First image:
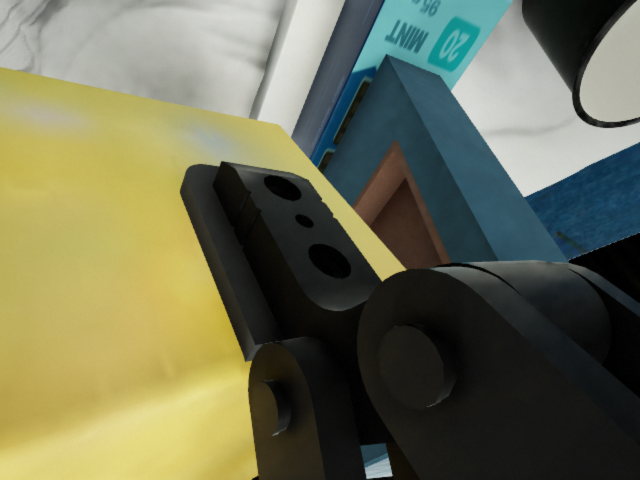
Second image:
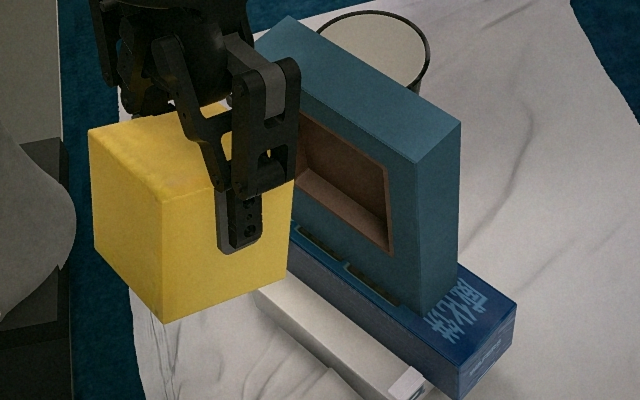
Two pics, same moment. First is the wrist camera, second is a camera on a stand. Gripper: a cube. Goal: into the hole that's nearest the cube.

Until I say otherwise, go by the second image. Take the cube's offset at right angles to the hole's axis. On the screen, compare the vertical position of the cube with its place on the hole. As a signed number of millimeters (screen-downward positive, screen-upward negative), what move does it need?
+24 mm
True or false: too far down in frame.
False
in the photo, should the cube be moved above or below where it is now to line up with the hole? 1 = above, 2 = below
2
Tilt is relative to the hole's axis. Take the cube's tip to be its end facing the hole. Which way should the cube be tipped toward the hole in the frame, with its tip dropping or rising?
rising
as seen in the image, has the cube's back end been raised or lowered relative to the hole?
it's been raised.
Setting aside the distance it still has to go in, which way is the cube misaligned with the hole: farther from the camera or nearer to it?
Nearer
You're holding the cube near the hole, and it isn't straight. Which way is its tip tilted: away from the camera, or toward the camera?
away
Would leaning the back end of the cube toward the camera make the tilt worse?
Yes
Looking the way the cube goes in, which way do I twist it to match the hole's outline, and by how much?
Clockwise, 9°
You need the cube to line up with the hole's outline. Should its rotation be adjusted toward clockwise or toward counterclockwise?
It should be adjusted toward clockwise.
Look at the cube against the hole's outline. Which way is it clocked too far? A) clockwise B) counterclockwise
B
